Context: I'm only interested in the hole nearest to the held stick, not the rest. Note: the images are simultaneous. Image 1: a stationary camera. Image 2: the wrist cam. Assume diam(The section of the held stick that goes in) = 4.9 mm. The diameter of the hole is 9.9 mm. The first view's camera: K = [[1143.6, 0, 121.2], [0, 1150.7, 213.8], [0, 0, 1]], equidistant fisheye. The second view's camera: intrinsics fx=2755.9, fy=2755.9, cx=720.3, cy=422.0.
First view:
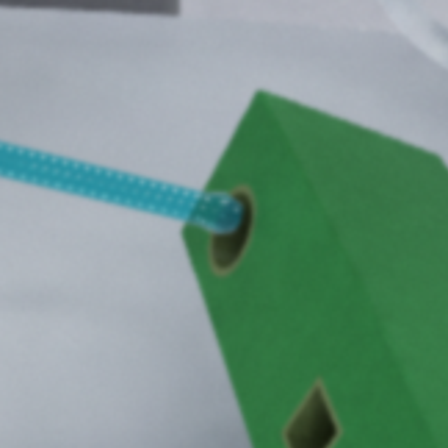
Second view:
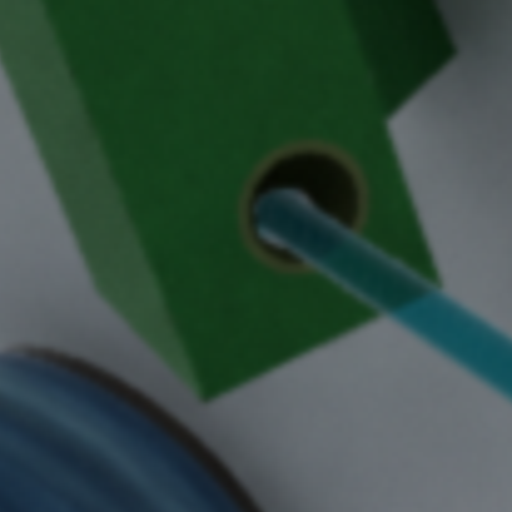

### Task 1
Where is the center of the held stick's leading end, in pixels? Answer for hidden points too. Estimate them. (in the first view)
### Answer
(239, 217)

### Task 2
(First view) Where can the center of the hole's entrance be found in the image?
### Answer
(231, 230)

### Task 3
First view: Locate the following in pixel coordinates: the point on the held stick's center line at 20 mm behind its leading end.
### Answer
(87, 180)

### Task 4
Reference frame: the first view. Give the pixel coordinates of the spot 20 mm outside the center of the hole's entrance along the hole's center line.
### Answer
(86, 186)

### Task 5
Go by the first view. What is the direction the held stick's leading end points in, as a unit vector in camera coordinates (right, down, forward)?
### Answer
[0.92, 0.22, 0.31]

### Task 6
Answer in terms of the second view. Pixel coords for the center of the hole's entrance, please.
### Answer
(304, 207)

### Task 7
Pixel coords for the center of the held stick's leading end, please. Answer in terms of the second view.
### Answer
(272, 208)

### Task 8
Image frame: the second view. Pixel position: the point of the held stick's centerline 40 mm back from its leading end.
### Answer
(496, 358)

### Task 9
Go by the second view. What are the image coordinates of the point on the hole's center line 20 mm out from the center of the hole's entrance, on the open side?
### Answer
(396, 281)

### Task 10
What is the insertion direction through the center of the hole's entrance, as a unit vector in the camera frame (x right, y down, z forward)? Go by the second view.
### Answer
[-0.49, -0.36, 0.80]

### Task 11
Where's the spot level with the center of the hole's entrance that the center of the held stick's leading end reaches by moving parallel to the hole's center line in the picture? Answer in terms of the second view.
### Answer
(268, 206)

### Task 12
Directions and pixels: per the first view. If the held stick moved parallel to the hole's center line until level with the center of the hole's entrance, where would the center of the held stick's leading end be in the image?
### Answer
(244, 219)

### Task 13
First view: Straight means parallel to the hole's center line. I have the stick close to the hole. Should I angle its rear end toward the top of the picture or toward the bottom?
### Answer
Top

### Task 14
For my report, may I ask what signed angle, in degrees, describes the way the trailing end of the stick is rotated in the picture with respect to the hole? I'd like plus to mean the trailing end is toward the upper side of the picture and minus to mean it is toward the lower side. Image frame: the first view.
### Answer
-3°

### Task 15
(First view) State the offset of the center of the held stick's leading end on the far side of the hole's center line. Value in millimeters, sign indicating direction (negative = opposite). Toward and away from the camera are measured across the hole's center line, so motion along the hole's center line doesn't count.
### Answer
-2.7

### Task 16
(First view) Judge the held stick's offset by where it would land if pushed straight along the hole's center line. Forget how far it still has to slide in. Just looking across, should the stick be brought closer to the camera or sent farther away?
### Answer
farther away

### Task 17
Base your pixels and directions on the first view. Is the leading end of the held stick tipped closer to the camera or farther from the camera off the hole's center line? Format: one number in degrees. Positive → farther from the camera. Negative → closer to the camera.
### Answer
-2

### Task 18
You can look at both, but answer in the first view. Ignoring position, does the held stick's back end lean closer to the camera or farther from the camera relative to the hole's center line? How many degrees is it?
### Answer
farther, 2°

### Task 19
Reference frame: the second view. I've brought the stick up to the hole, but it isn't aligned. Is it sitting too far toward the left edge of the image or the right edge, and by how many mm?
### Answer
The left edge, 3.2 mm
